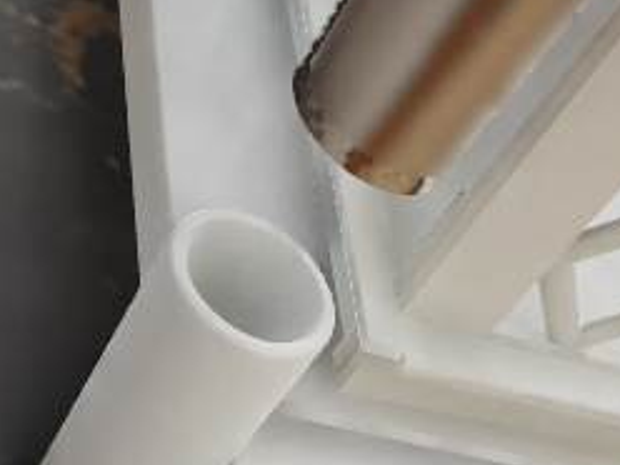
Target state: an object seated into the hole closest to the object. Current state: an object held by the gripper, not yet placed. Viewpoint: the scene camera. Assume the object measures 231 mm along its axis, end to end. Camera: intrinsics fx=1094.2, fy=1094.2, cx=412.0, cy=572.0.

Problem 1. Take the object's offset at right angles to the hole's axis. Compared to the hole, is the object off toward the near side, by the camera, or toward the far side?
Toward the near side, 6.4 mm.
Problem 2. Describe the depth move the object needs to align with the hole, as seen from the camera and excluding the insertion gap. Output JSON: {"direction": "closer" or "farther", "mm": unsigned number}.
{"direction": "farther", "mm": 6.4}
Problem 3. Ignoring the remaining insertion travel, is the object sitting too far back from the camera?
No.
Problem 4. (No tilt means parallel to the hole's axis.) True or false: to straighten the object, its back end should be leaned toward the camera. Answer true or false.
false
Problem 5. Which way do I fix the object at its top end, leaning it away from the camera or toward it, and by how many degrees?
Away from the camera, 3°
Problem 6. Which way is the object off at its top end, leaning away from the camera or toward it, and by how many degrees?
Toward the camera, 3°
